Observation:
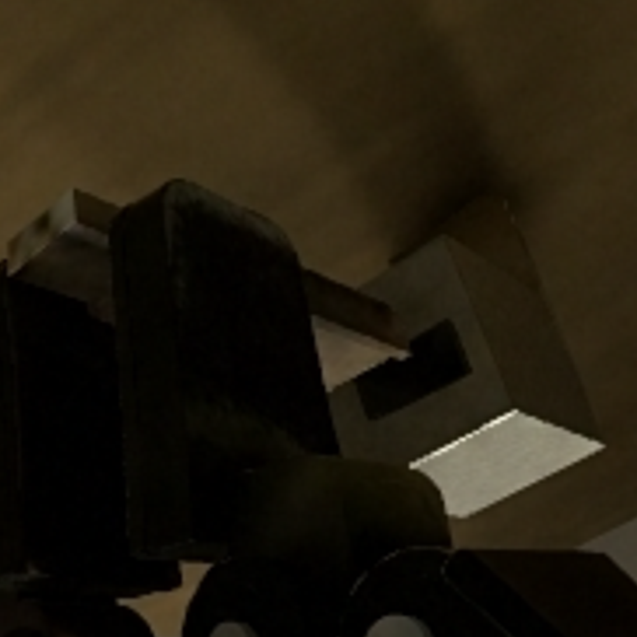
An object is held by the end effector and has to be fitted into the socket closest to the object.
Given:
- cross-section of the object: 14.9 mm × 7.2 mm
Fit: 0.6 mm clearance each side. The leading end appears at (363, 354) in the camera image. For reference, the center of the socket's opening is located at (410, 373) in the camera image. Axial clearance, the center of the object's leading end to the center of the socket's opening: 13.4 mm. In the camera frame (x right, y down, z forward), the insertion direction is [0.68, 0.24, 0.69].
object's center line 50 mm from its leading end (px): (66, 242)
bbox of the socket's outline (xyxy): [359, 325, 463, 414]
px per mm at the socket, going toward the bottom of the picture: 6.9
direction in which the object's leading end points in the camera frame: [0.75, 0.27, 0.60]
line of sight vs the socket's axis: 30.9°
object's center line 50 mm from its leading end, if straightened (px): (98, 254)
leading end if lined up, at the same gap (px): (363, 355)
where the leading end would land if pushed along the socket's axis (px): (410, 372)
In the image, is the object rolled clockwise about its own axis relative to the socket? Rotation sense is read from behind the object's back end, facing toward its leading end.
yes
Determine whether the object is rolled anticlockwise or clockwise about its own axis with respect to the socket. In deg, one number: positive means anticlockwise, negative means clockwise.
-4.4
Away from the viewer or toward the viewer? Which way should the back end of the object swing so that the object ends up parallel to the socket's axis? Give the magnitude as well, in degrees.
toward, 6.7°
